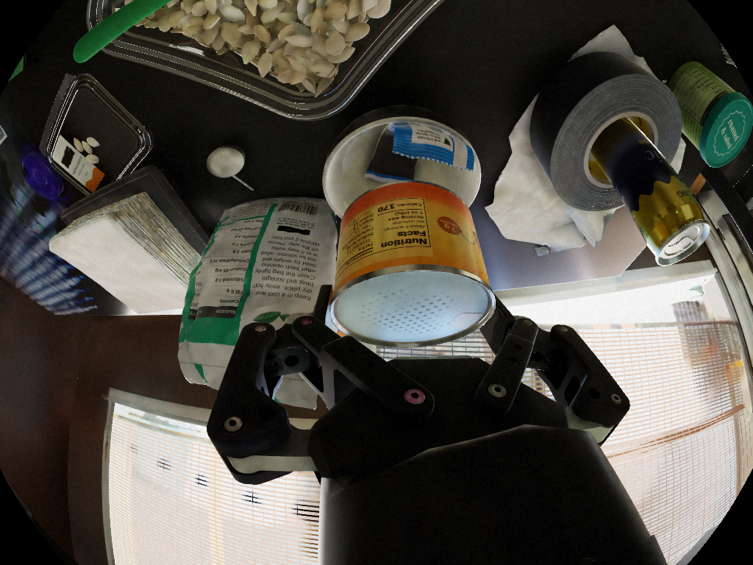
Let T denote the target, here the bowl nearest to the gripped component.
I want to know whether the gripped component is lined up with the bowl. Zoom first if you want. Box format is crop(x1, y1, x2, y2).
crop(220, 20, 530, 330)
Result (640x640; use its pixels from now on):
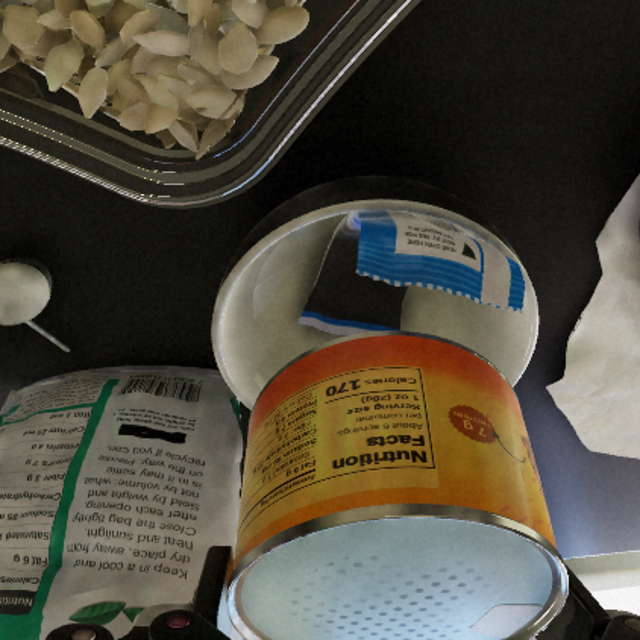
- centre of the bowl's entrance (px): (377, 347)
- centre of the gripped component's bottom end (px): (386, 440)
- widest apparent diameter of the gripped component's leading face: 273 px
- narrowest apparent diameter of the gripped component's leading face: 188 px
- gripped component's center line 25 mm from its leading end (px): (391, 505)
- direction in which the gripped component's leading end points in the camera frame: [0.01, -0.84, 0.55]
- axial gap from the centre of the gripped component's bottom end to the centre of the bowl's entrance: 43 mm
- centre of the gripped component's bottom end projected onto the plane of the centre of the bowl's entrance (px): (376, 347)
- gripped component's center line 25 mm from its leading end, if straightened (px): (392, 509)
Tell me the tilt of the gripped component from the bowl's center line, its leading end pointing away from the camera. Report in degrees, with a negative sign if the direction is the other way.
4
